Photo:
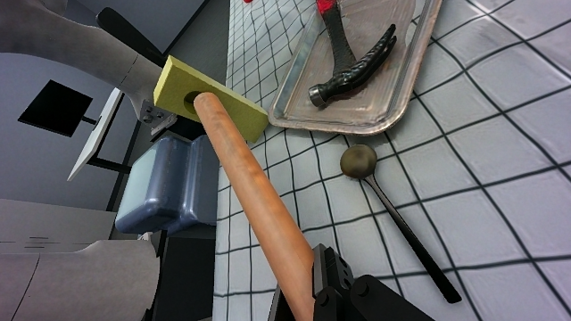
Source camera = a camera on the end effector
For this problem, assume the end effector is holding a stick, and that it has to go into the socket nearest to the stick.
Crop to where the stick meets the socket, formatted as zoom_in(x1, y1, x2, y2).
zoom_in(160, 40, 270, 150)
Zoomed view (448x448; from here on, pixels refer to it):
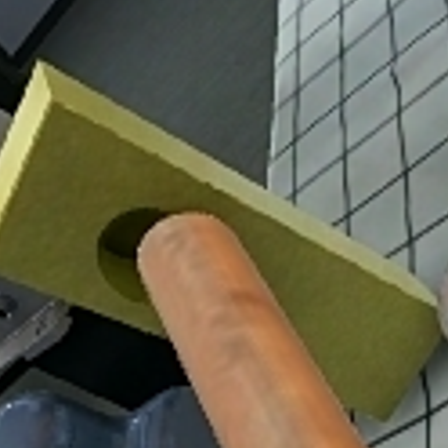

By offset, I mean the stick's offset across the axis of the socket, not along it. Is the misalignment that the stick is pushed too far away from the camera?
No

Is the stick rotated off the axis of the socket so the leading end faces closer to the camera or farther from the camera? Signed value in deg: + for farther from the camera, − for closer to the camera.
-11

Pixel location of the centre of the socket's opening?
(152, 258)

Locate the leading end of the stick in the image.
(190, 258)

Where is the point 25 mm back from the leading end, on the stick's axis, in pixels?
(219, 310)

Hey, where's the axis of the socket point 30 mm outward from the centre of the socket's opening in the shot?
(171, 302)

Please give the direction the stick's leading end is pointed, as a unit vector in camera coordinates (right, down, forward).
[-0.51, -0.69, 0.51]

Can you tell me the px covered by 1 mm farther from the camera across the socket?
3.5

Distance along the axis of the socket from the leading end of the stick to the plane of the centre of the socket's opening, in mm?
19.0 mm

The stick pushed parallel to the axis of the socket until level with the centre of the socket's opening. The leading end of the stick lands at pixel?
(177, 232)
